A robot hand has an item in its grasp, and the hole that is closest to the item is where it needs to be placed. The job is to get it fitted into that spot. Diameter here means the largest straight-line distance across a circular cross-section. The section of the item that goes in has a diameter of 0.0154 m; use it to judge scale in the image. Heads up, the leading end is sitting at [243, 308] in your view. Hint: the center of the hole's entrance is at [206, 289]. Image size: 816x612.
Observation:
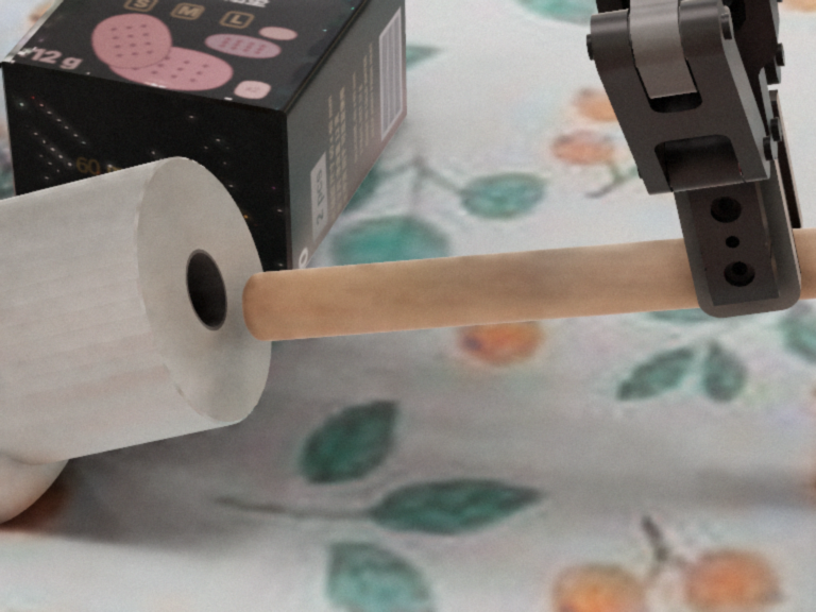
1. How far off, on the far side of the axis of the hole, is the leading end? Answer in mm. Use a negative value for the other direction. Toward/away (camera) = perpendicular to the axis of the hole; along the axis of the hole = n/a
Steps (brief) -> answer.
Leading end at [243, 308], hole at [206, 289]
Gap along the axis ≈ 3.4 mm
Pushed straight in, it lands at [230, 311]
Its miss has a component of 18.2 px away from the camera
Scale that way ≈ 2.05 px/mm
Offset = 18.2 / 2.05 = 8.9 mm
Final answer: 8.9
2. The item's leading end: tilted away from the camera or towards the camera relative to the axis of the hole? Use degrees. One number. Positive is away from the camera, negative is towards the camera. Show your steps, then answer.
If it were straight, the item would be seen about 63° from end-on
It's seen about 76° from end-on
Its rear end leans 76 - 63 = 13° away from the camera, so its leading end points towards the camera
Final answer: -13
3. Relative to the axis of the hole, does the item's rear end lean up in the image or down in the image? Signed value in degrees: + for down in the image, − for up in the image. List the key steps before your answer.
Leading end at [243, 308]
50 mm back along its center line: [463, 290]
If it were straight, that would be at [445, 262]
The difference has a component of 31.9 px down in the image
At about 4.58 px/mm, that's 31.9 / 4.58 = 7.0 mm
Its rear end leans asin(7.0 / 50) = 8° that way, so its leading end points up in the image
Final answer: 8
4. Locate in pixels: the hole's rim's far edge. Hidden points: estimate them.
[223, 286]
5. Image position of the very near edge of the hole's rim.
[189, 293]
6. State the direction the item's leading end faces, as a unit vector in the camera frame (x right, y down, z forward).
[-0.98, 0.08, 0.19]
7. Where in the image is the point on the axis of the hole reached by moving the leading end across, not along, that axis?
[220, 286]
